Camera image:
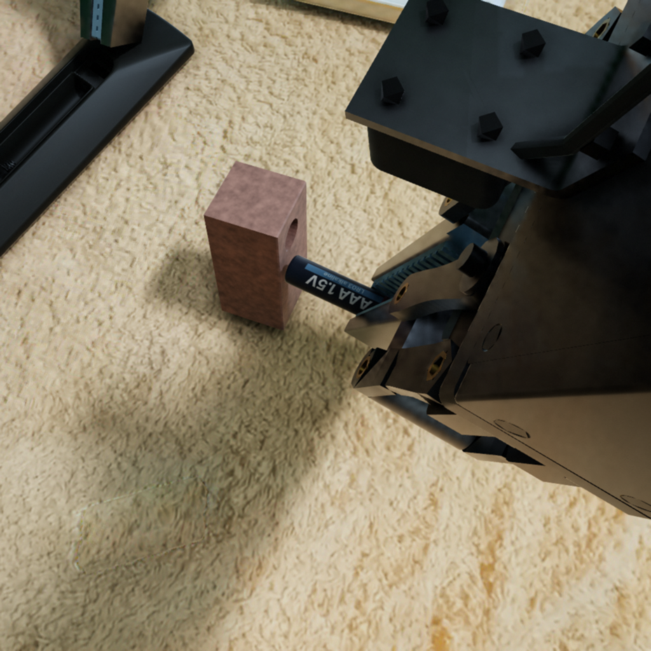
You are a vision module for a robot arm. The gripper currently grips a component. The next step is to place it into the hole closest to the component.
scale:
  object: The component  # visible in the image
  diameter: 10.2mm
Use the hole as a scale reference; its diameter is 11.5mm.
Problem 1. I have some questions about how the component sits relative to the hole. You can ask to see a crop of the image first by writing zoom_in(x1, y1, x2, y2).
zoom_in(260, 170, 440, 350)
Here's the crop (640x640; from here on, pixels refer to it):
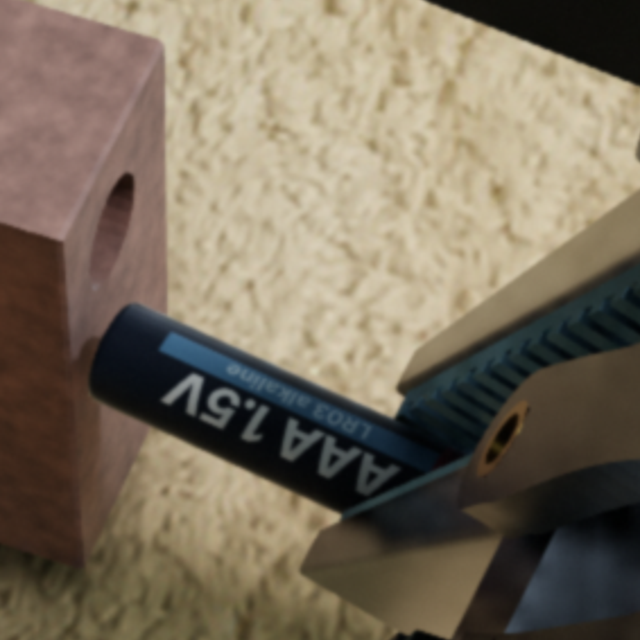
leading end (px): (109, 348)
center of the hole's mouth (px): (112, 230)
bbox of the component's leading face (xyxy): [83, 299, 135, 397]
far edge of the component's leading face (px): (123, 352)
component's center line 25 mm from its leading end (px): (342, 455)
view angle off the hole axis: 76°
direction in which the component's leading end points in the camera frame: [-0.88, -0.42, 0.20]
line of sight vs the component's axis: 74°
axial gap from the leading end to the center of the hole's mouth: 3 mm
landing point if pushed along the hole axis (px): (81, 339)
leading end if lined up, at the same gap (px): (140, 239)
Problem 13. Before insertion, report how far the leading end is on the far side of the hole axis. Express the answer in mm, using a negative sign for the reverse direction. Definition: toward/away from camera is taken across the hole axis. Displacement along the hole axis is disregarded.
1
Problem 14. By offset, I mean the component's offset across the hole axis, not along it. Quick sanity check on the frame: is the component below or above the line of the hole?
Below
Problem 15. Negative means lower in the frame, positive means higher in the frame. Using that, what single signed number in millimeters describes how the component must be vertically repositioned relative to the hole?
+11 mm
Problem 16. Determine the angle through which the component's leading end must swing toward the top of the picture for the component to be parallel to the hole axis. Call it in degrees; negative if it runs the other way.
-7
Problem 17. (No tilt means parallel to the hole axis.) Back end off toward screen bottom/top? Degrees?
Toward screen bottom, 7°
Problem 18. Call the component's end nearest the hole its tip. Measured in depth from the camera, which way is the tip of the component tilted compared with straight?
Away from the camera
